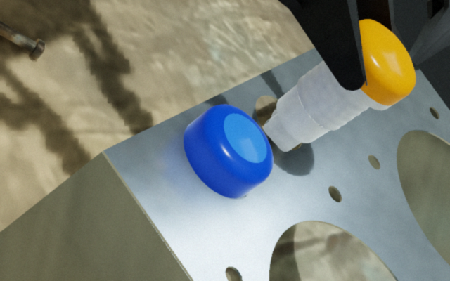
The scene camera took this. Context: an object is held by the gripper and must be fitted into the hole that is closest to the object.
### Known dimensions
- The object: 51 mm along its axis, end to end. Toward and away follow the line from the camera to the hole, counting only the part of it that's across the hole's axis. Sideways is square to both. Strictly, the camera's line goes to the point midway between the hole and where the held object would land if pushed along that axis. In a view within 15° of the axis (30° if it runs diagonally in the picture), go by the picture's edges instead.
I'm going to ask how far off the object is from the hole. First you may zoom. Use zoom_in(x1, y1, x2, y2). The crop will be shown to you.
zoom_in(200, 20, 420, 240)
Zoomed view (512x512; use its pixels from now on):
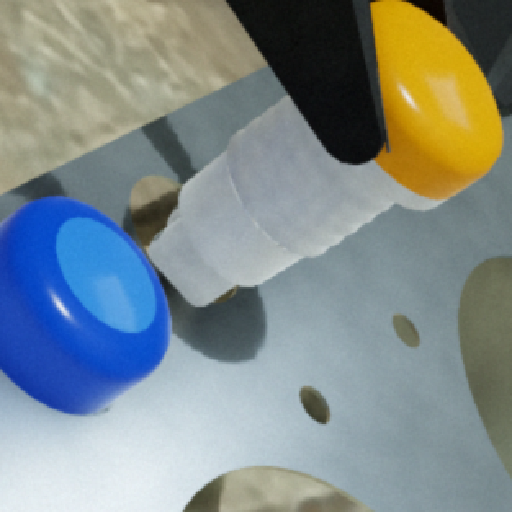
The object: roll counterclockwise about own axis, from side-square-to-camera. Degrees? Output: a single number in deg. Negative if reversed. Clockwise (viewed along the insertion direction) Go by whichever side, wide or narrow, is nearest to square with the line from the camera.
12
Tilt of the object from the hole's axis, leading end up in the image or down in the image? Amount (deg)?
1° up
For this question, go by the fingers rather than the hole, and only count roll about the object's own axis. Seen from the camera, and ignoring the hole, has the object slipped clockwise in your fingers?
No
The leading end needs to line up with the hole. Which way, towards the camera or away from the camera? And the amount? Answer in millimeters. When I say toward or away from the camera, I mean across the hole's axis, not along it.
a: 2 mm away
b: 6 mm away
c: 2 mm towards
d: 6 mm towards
b
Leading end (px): (181, 262)
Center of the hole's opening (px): (185, 238)
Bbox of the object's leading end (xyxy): [138, 211, 221, 315]
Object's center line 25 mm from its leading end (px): (308, 172)
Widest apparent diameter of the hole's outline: 149 px
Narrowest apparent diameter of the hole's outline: 77 px
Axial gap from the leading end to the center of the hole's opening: 0 mm
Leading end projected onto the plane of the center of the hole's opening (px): (179, 264)
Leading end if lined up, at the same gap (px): (187, 237)
